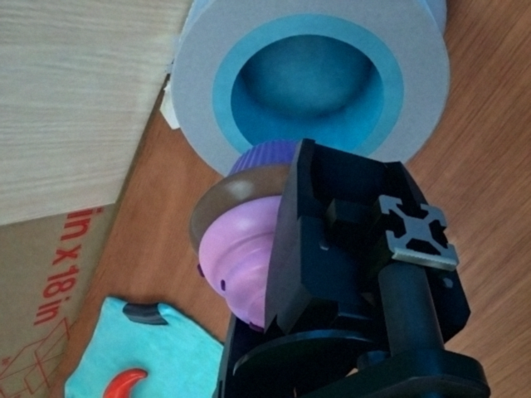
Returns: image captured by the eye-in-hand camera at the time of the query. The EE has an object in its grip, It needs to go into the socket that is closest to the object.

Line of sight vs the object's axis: 44°

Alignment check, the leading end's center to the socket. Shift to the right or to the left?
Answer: Right

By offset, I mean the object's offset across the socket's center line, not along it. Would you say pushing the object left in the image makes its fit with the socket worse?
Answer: Yes
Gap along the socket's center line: 31.3 mm
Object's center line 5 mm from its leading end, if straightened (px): (281, 187)

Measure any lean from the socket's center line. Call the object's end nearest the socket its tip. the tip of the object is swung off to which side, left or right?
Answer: left
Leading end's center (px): (281, 175)
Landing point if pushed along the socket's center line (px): (283, 114)
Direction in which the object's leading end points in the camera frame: [-0.02, -0.73, 0.68]
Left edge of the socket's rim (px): (231, 108)

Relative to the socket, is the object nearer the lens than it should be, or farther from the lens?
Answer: Farther

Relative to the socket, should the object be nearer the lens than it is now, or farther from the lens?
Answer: Nearer
